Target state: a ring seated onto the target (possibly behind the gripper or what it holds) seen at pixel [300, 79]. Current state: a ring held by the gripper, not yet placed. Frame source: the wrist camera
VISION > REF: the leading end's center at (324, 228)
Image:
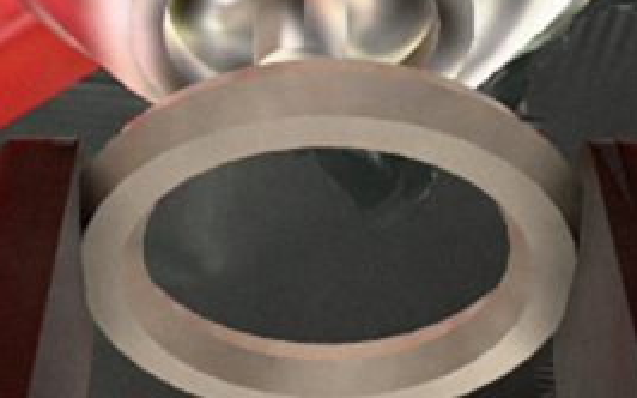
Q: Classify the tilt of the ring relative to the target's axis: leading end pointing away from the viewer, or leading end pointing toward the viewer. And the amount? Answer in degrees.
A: 1 degree away
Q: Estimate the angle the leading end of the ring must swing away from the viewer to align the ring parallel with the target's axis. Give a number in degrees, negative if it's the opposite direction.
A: -1
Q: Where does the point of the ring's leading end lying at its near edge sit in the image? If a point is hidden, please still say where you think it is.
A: (326, 48)
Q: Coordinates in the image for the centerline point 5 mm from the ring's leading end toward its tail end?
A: (324, 278)
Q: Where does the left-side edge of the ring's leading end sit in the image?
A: (74, 227)
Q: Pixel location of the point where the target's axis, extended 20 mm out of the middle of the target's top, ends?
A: (298, 267)
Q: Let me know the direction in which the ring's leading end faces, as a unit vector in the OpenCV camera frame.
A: [0.06, -0.78, 0.62]
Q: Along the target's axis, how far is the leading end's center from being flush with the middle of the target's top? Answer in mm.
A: 16.4 mm
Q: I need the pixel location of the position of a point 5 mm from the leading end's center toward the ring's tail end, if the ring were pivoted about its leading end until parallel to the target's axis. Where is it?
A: (324, 279)
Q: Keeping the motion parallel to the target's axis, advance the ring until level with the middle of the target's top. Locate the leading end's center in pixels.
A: (324, 76)
